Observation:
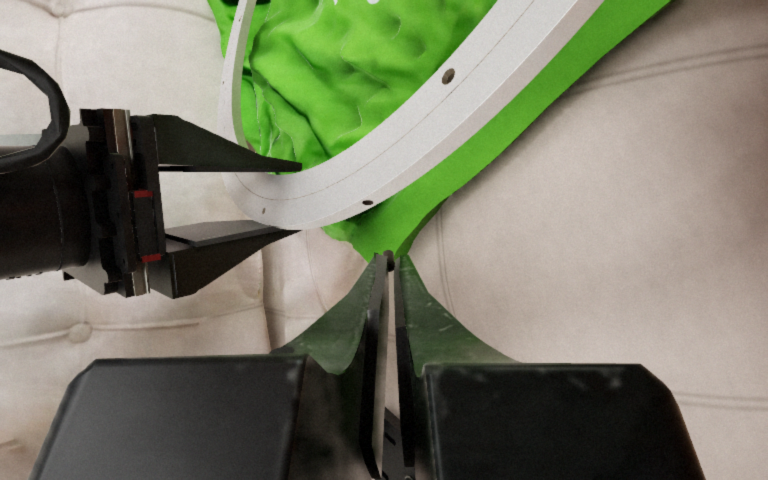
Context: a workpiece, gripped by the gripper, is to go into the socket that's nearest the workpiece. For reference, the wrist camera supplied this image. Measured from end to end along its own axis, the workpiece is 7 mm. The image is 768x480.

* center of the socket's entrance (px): (367, 202)
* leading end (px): (388, 254)
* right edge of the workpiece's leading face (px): (393, 253)
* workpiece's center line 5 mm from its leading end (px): (388, 263)
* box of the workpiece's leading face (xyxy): [382, 250, 393, 258]
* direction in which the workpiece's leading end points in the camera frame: [-0.04, -0.67, 0.74]
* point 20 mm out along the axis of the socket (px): (367, 250)
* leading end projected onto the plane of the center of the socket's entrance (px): (387, 198)
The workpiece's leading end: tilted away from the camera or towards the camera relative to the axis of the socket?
away
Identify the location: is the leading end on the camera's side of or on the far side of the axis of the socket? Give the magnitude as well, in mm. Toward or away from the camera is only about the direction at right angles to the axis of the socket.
4 mm to the camera's side
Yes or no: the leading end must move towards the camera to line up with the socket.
no
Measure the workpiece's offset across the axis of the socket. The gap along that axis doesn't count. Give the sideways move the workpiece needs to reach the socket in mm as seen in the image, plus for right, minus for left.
-8 mm
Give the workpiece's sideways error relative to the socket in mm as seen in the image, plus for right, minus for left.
+8 mm
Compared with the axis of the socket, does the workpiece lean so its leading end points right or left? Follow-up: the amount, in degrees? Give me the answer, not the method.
1 degree left
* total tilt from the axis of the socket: 26 degrees
